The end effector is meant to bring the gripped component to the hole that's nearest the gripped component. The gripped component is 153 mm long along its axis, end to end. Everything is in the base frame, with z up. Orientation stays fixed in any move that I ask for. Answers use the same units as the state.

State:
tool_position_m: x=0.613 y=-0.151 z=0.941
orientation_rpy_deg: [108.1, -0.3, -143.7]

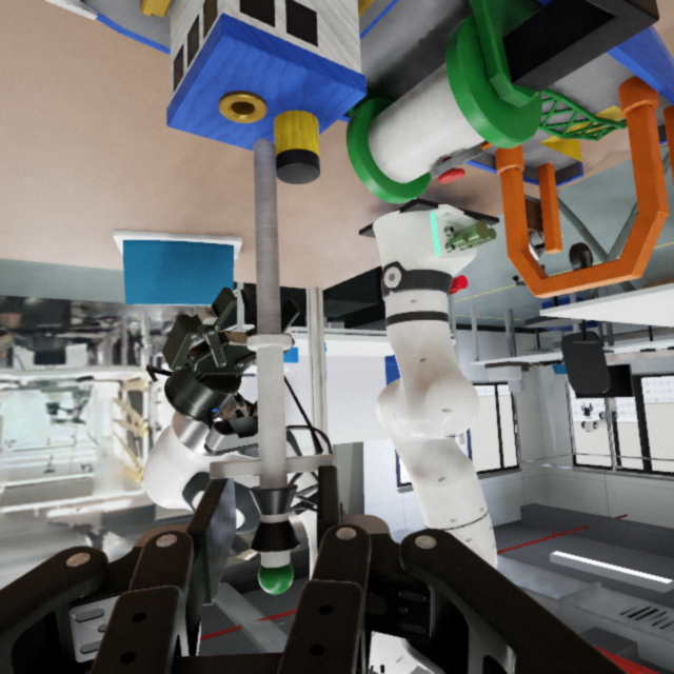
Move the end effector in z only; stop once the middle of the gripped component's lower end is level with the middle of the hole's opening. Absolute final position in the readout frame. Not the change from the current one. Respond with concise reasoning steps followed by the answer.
Now at x=0.613 y=-0.151 z=0.941
Move by x=0.000 y=0.000 z=-0.010
x: 0.613 + 0.000 = 0.613
y: -0.151 + 0.000 = -0.151
z: 0.941 - 0.010 = 0.931
Final answer: x=0.613 y=-0.151 z=0.931
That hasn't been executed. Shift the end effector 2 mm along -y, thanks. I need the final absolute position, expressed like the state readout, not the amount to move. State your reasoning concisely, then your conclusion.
Now at x=0.613 y=-0.151 z=0.941
Move by x=0.000 y=-0.002 z=0.000
x: 0.613 + 0.000 = 0.613
y: -0.151 - 0.002 = -0.153
z: 0.941 + 0.000 = 0.941
Final answer: x=0.613 y=-0.153 z=0.941
